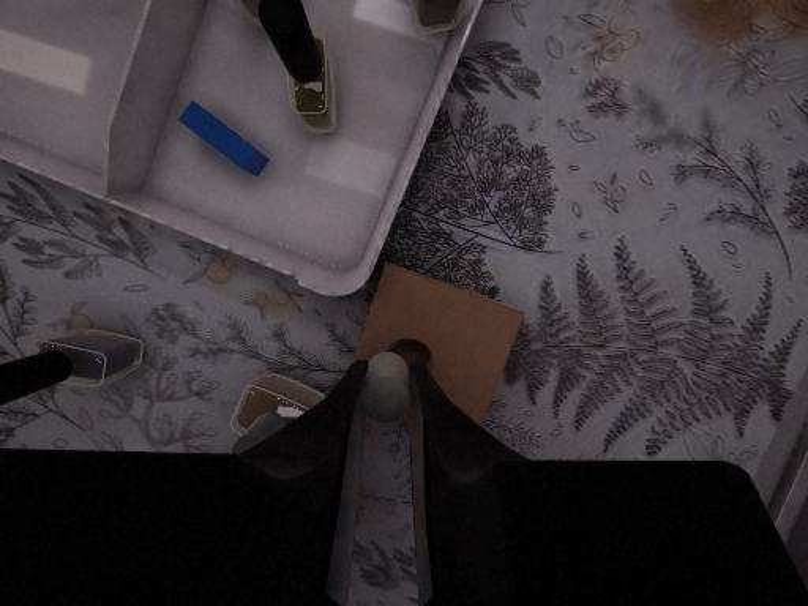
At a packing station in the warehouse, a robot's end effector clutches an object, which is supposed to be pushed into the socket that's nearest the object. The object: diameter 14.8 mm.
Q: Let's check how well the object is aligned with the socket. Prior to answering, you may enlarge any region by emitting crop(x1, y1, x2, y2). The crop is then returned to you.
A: crop(310, 300, 470, 460)
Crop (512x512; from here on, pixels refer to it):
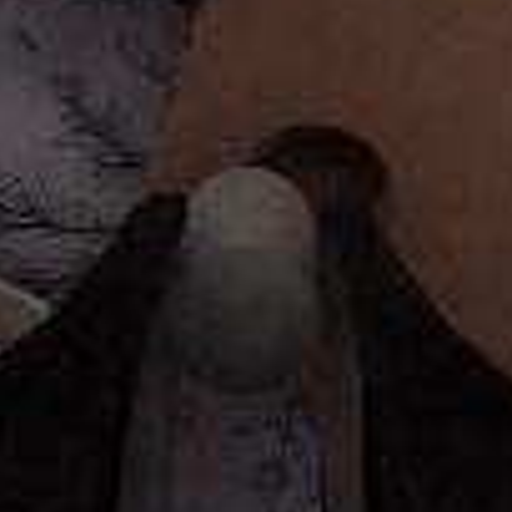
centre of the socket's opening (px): (314, 204)
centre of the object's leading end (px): (247, 231)
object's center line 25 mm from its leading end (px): (243, 306)
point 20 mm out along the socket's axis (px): (321, 250)
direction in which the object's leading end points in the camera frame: [-0.02, -0.12, 0.99]
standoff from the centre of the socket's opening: 20.0 mm
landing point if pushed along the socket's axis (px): (248, 187)
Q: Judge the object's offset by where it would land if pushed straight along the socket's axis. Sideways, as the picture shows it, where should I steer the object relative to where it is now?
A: Further right
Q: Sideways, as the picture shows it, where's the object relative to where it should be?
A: Too far left
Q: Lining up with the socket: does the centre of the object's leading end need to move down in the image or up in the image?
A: down
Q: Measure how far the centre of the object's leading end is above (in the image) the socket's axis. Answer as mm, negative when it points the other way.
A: 2.2
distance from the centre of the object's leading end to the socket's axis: 8.6 mm
